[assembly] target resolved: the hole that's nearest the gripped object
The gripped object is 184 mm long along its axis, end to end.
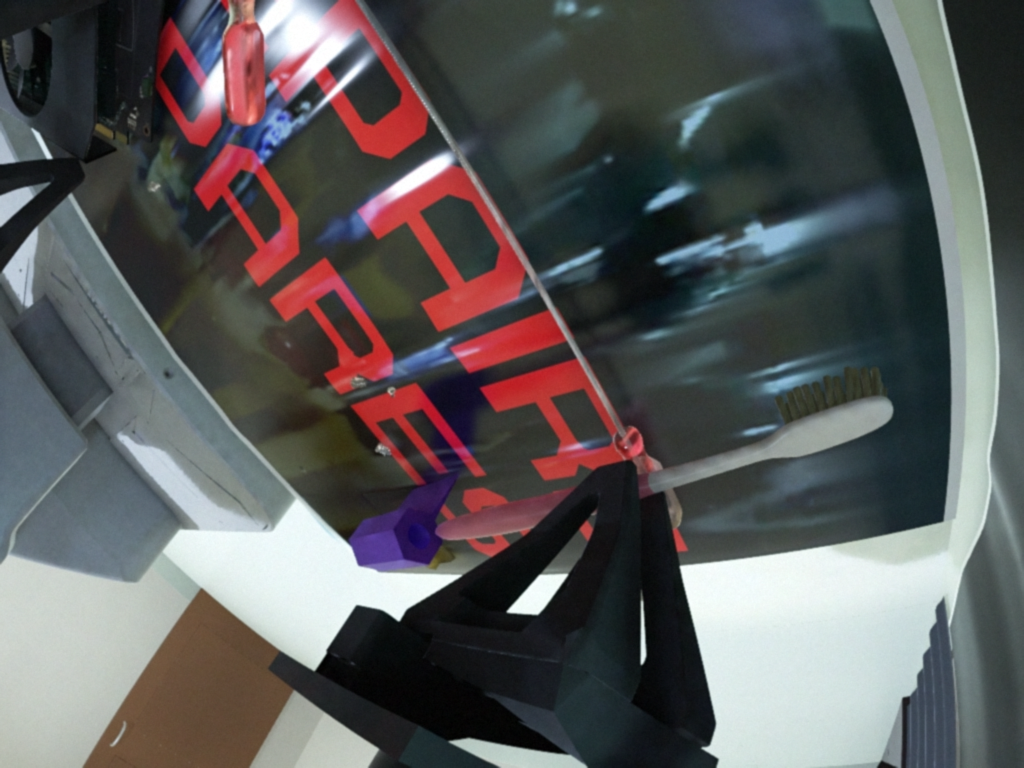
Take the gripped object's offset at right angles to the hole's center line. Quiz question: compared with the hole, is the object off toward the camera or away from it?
Away from it
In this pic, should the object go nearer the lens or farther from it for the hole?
Nearer
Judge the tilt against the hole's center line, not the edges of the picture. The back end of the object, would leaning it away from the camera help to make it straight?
Yes
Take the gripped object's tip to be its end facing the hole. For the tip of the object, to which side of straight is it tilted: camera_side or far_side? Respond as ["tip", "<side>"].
["tip", "far_side"]
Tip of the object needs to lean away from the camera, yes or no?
No
